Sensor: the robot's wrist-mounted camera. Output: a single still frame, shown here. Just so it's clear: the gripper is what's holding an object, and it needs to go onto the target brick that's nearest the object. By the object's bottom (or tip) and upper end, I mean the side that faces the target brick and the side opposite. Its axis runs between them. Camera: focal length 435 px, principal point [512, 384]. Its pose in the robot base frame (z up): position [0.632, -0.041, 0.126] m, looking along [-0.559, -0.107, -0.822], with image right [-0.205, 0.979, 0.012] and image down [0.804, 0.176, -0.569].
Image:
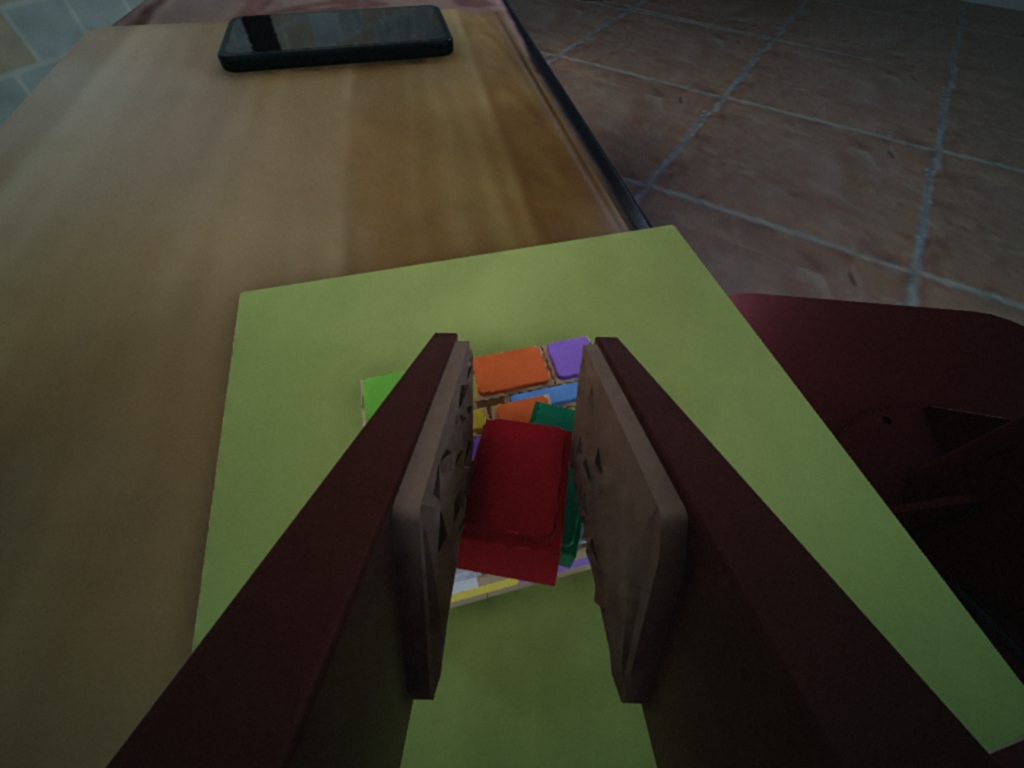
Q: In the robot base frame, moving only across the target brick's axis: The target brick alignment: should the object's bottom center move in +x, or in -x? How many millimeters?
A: 14 mm -x
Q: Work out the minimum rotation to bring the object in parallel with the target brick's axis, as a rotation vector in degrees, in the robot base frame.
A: [-3, 14, 0]
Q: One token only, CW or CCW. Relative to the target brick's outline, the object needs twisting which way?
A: CW
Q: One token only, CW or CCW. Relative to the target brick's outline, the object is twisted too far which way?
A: CCW
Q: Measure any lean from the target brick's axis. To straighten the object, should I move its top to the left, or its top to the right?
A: Top to the right
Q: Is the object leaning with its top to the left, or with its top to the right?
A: Top to the left
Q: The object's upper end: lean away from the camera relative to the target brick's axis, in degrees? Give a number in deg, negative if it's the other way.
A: 14
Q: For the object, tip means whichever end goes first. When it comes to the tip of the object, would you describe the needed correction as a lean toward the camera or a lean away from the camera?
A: Away
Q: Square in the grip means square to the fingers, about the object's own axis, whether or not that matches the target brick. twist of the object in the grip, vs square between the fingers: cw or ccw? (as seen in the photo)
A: cw
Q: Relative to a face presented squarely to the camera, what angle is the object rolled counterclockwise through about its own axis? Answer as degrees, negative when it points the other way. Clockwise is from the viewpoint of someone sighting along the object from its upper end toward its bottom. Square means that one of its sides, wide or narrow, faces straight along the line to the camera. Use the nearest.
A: -8
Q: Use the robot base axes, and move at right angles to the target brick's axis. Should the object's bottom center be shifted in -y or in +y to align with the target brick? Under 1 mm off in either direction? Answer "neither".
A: +y
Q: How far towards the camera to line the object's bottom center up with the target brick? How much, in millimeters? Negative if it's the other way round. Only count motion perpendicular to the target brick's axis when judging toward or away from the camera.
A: -13
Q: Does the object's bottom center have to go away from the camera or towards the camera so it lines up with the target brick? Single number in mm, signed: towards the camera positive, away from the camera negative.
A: -13
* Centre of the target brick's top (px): [554, 466]
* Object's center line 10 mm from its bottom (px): [518, 475]
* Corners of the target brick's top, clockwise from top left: [539, 400], [599, 415], [573, 547], [502, 527]
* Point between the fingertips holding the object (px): [523, 405]
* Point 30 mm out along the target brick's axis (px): [572, 384]
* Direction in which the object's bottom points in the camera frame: [-0.01, 0.76, 0.65]
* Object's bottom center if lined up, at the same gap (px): [558, 448]
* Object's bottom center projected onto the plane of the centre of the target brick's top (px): [515, 525]
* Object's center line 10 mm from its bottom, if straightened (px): [518, 490]
